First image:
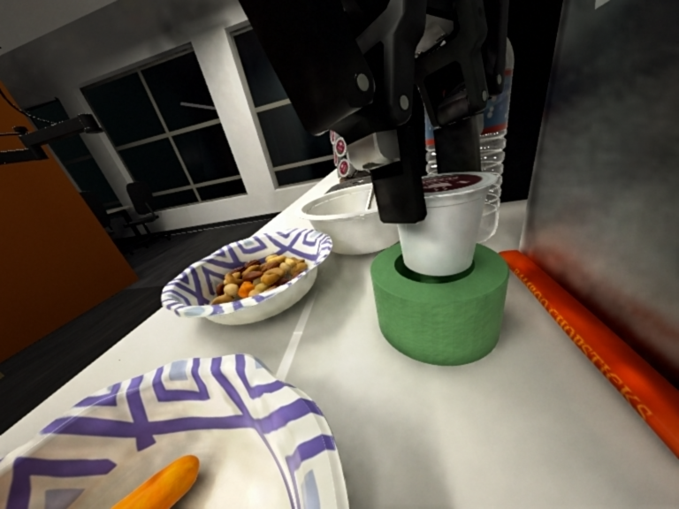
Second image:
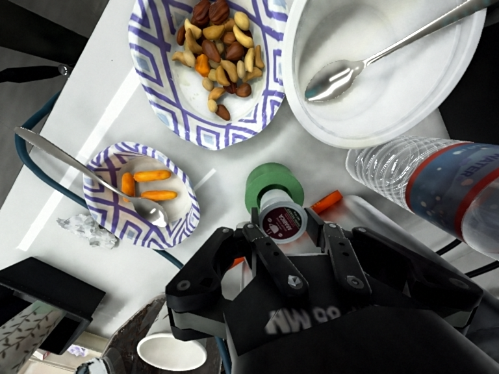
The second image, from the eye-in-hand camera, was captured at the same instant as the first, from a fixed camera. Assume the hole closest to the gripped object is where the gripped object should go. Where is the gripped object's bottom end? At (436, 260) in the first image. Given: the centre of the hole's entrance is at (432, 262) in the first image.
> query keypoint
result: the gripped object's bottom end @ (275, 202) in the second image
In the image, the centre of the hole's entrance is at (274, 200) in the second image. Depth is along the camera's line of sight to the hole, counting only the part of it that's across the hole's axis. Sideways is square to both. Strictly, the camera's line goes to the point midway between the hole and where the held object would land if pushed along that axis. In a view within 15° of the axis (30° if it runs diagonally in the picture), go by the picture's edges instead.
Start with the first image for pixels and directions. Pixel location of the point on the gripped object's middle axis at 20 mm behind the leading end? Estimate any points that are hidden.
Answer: (436, 228)
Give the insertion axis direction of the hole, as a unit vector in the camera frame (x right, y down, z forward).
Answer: [0.20, 0.88, 0.43]
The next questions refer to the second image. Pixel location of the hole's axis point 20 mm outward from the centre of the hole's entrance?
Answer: (276, 208)
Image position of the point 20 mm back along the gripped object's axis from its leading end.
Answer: (277, 210)
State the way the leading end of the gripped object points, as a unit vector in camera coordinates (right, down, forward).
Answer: [0.00, -0.39, 0.92]
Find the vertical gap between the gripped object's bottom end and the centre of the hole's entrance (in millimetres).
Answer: 1 mm
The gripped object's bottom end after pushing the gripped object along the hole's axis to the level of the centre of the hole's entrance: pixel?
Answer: (275, 201)
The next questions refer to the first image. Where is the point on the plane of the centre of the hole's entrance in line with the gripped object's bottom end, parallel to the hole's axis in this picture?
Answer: (436, 262)
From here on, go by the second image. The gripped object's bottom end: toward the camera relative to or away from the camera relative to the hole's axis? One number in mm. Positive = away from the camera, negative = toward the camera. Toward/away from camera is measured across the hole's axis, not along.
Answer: +2
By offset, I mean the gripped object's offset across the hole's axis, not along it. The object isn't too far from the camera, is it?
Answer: Yes, it is.
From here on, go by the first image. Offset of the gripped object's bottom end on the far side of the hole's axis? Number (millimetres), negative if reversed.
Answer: 0
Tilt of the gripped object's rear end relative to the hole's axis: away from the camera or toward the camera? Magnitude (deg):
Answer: away, 1 degree
